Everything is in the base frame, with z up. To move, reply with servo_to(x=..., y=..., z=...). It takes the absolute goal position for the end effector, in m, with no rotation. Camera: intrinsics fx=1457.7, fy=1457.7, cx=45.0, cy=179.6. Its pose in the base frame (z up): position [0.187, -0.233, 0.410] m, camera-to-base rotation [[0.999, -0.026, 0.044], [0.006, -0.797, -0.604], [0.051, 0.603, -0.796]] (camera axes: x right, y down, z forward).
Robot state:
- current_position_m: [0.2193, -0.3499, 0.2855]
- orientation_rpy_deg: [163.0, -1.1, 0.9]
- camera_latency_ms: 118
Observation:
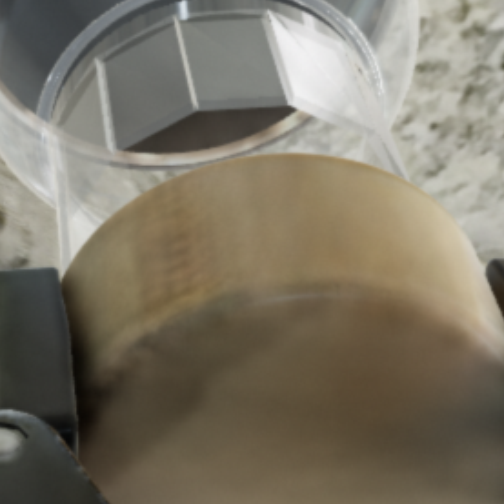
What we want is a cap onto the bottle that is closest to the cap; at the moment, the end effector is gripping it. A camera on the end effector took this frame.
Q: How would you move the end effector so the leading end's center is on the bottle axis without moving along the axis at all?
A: servo_to(x=0.2178, y=-0.3481, z=0.2855)
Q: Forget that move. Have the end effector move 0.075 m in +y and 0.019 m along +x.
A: servo_to(x=0.2383, y=-0.2749, z=0.2855)
